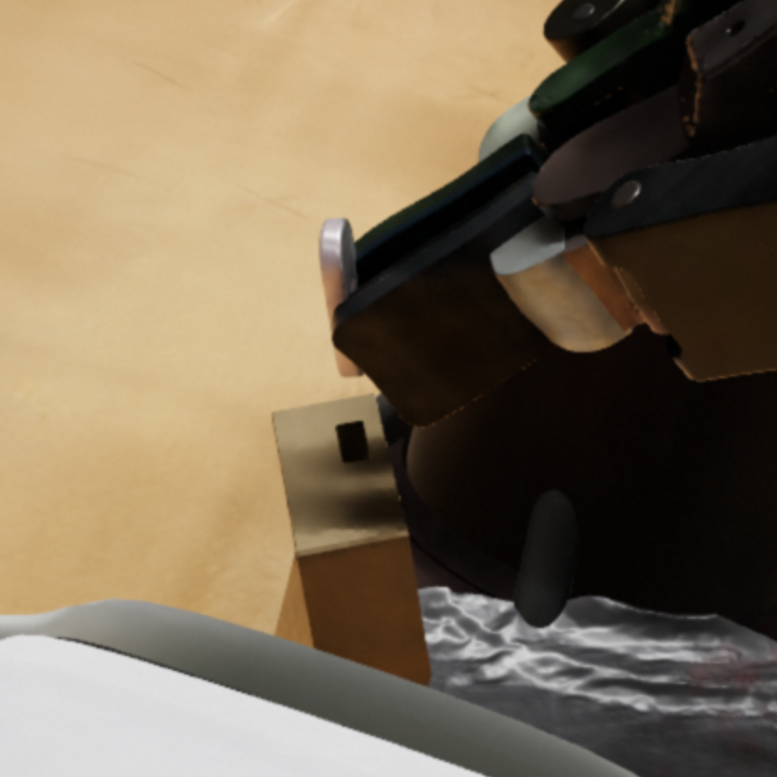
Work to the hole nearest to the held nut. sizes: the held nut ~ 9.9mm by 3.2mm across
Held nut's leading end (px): (355, 370)
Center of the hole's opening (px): (353, 441)
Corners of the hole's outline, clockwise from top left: (334, 425), (362, 419), (371, 458), (342, 463)
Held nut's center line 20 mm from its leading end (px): (336, 249)
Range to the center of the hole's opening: 42.3 cm
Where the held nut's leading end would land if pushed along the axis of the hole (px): (371, 464)

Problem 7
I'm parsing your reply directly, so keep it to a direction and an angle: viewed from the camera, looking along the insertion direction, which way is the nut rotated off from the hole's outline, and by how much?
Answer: clockwise 16°

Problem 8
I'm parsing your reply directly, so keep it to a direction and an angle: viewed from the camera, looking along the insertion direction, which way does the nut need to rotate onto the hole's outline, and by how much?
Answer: counterclockwise 16°

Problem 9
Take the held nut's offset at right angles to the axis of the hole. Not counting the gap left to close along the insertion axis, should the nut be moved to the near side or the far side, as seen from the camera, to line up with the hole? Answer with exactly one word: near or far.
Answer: far

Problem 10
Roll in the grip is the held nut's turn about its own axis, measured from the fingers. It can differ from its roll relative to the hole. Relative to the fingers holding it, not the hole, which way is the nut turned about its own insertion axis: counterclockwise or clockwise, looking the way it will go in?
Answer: Clockwise

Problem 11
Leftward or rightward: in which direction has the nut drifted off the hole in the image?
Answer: Rightward

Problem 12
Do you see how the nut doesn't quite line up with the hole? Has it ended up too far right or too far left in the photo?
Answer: It's ended up too far right.
